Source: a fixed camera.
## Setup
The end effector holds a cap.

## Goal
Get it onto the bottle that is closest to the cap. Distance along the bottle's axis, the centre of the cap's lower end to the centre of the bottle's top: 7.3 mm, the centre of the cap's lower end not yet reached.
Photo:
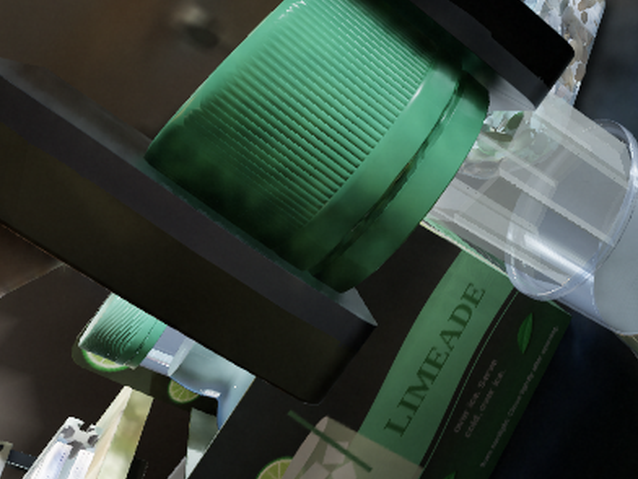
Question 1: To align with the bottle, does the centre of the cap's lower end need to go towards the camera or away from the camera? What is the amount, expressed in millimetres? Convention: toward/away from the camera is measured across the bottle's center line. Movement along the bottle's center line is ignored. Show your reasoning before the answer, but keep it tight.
Leading end at [410, 182], bottle at [478, 144]
Gap along the axis ≈ 7.3 mm
Pushed straight on, it lands at [465, 214]
Its miss has a component of 25.2 px towards the camera
Scale that way ≈ 3.33 px/mm
Offset = 25.2 / 3.33 = 7.6 mm
So: Away, 7.6 mm
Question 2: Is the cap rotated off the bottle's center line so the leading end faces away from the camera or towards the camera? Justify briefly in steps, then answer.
If it were straight, the cap would be seen about 72° from end-on
It's seen about 76° from end-on
Its tail end leans 76 - 72 = 4° away from the camera, so its leading end points towards the camera
So: Towards
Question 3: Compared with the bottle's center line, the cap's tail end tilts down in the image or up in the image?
Up
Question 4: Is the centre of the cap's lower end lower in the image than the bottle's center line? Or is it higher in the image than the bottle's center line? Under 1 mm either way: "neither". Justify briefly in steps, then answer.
Leading end at [410, 182], bottle at [478, 144]
Gap along the axis ≈ 7.3 mm
Pushed straight on, it lands at [465, 214]
Its miss has a component of 66.0 px down in the image
Scale that way ≈ 9.07 px/mm
Offset = 66.0 / 9.07 = 7.3 mm
So: Lower
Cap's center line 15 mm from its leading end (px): [292, 93]
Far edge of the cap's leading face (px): [391, 166]
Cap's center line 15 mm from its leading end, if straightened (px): [282, 107]
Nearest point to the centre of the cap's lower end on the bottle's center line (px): [429, 114]
